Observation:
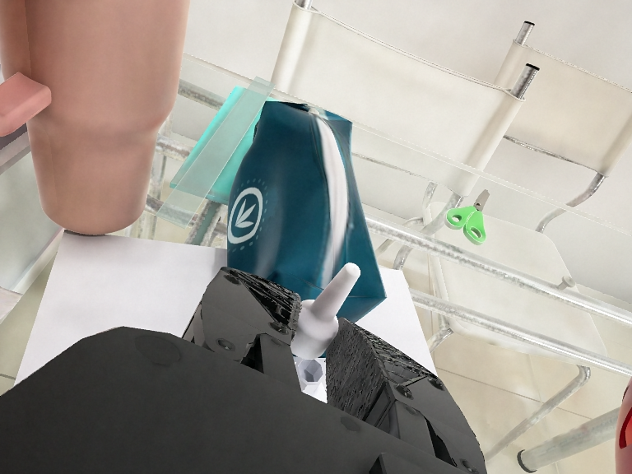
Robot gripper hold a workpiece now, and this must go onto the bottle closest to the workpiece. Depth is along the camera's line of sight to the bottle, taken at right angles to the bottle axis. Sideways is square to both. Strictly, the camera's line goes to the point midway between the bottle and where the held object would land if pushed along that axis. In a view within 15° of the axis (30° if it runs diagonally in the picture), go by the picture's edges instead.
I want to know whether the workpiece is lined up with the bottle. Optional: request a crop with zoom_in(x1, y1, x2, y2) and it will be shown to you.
zoom_in(200, 260, 380, 440)
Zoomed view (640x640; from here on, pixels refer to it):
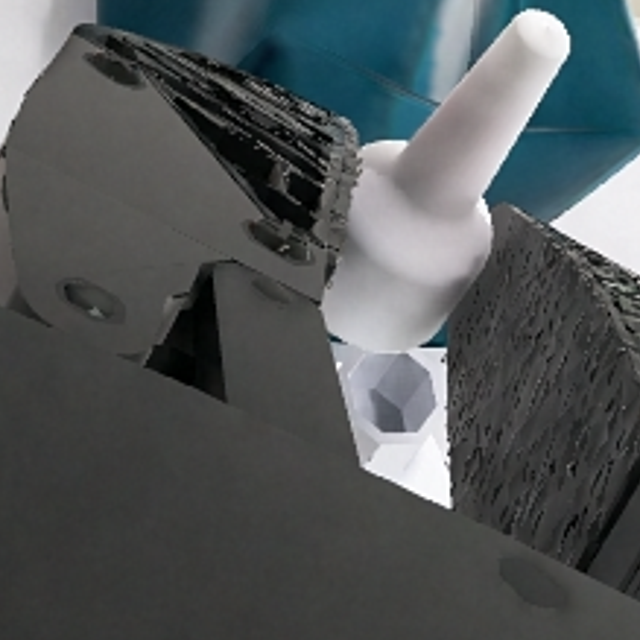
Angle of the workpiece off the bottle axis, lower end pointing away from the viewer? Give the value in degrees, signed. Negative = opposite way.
-10
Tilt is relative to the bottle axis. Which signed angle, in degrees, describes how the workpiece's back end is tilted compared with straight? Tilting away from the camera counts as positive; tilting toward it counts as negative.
+10°
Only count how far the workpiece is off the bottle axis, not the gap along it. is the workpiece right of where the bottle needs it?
no
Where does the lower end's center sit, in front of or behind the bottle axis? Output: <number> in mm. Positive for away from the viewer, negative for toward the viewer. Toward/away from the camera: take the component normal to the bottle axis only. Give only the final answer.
-6
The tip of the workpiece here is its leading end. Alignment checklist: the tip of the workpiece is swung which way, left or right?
left
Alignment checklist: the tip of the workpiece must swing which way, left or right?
right
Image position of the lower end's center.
(363, 282)
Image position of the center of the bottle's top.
(393, 390)
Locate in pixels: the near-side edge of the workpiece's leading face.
(325, 336)
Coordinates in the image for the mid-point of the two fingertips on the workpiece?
(397, 199)
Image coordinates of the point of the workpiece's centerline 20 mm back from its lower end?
(443, 171)
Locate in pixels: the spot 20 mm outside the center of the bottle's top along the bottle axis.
(448, 313)
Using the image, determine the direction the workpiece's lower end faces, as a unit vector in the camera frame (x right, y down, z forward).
[-0.44, 0.71, 0.54]
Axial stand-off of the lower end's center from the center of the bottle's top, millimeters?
24 mm
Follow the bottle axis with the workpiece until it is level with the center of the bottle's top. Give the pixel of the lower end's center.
(303, 377)
